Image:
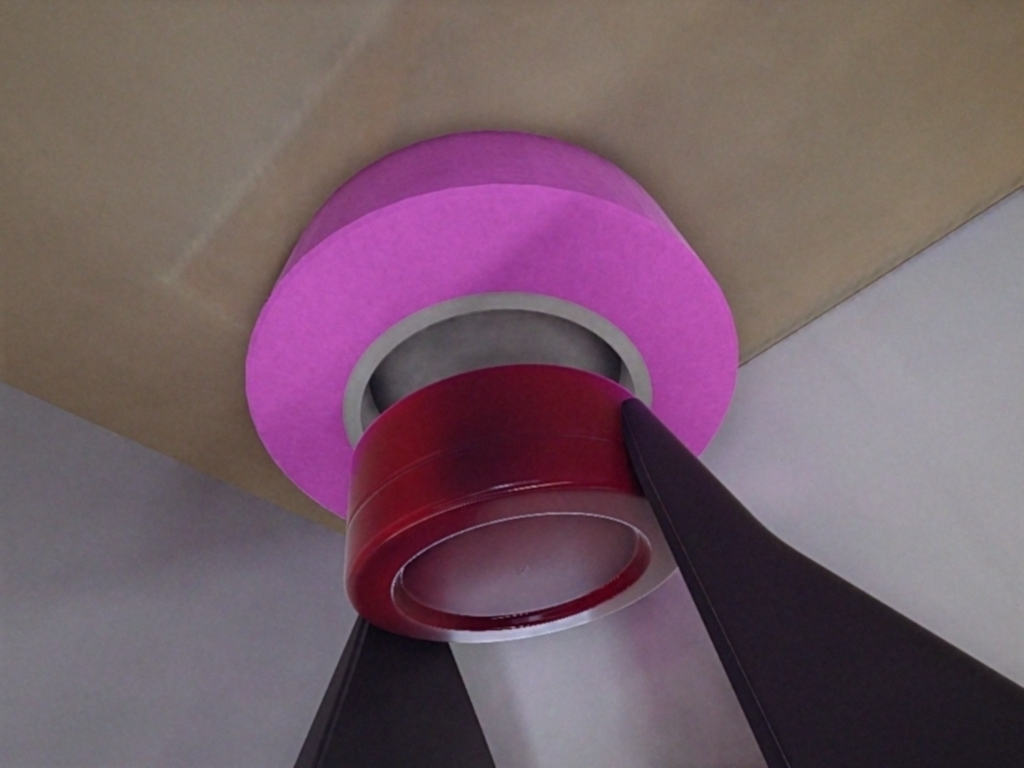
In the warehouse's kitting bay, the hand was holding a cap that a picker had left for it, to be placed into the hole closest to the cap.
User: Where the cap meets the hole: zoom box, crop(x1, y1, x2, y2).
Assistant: crop(250, 210, 760, 720)
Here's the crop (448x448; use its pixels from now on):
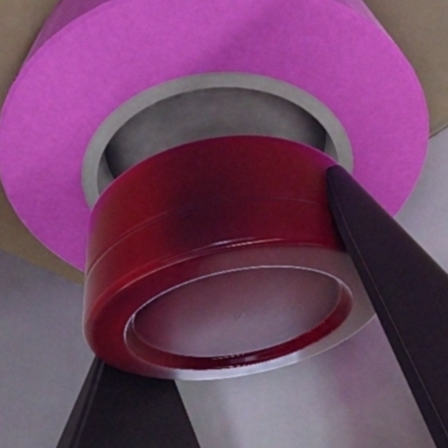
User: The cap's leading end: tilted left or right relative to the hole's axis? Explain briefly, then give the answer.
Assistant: Leading end at (225, 229)
10 mm back along its center line: (234, 283)
If it were straight, that would be at (229, 281)
The difference has a component of 3.9 px right
At about 6.5 px/mm, that's 3.9 / 6.5 = 0.6 mm
Its rear end leans asin(0.6 / 10) = 3° that way, so its leading end points left
So: left
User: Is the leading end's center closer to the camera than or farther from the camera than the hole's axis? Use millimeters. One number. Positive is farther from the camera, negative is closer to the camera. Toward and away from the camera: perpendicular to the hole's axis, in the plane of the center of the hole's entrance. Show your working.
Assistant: Leading end at (225, 229), hole at (220, 188)
Gap along the axis ≈ 11.9 mm
Pushed straight in, it lands at (220, 180)
Its miss has a component of 7.6 px closer to the camera
Scale that way ≈ 3.68 px/mm
Offset = 7.6 / 3.68 = 2.1 mm
So: -2.1
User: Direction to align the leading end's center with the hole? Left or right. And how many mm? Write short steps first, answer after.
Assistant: Leading end at (225, 229), hole at (220, 188)
Gap along the axis ≈ 11.9 mm
Pushed straight in, it lands at (220, 180)
Its miss has a component of 1.1 px right
Scale that way ≈ 5.22 px/mm
Offset = 1.1 / 5.22 = 0.2 mm
So: left, 0.2 mm
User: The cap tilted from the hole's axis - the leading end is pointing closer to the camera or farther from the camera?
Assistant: closer
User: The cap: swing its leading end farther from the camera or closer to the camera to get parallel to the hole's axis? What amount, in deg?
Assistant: farther, 5°
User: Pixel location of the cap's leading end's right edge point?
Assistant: (352, 210)
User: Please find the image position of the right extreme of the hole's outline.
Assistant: (338, 177)
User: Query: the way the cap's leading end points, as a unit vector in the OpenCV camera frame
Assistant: [-0.15, -0.71, 0.69]
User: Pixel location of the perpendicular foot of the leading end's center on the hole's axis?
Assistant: (224, 237)
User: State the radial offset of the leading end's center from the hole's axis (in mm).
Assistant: 2.1 mm
